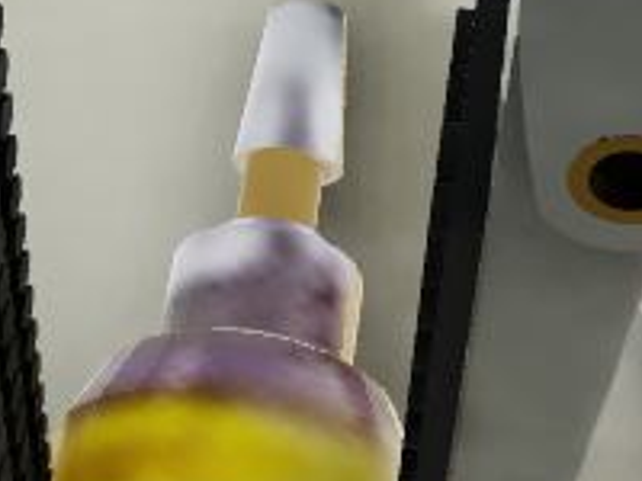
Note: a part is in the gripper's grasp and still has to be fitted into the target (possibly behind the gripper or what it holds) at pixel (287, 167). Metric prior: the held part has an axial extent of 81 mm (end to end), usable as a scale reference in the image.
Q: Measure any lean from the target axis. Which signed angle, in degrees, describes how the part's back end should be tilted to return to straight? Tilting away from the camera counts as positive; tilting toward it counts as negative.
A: +14°
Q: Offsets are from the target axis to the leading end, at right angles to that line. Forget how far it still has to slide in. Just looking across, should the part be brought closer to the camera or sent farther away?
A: farther away
